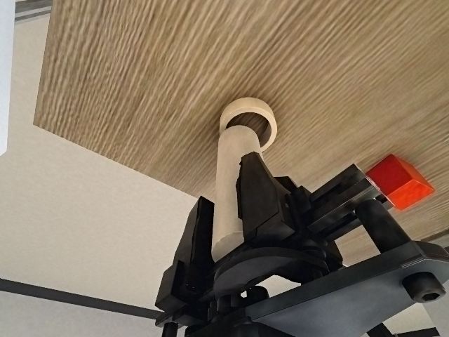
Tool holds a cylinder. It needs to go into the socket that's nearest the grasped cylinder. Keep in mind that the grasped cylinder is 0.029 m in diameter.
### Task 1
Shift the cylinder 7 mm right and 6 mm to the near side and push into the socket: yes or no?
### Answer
No. Swing the cylinder's tail end 7° to the far side, pivoting on its leading end. Then make that move, and guide it straight in.
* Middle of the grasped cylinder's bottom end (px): [238, 143]
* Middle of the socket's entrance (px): [248, 133]
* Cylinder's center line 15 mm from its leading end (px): [239, 154]
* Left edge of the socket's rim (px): [225, 135]
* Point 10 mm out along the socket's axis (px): [249, 141]
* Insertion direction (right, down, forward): [0.02, -0.67, 0.74]
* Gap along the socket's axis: 3 mm
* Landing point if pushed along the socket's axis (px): [238, 141]
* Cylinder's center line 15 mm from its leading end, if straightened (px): [239, 156]
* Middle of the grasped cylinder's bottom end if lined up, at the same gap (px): [248, 135]
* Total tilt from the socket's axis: 8°
